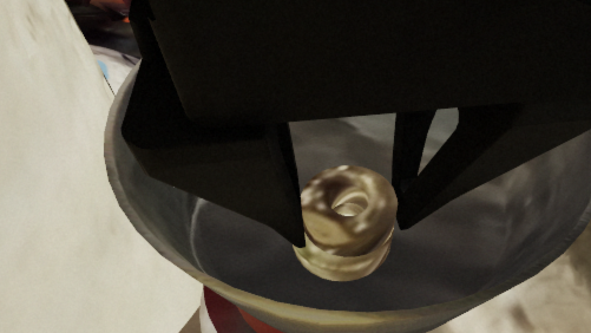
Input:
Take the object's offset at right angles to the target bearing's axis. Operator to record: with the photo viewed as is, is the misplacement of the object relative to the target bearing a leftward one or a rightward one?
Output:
Rightward
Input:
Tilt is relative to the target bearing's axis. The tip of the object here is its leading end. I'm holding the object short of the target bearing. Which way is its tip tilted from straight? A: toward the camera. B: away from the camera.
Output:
A
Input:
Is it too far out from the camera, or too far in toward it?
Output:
Too far in toward the camera, 2 mm.
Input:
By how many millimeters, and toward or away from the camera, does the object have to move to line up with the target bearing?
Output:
2 mm away from the camera.
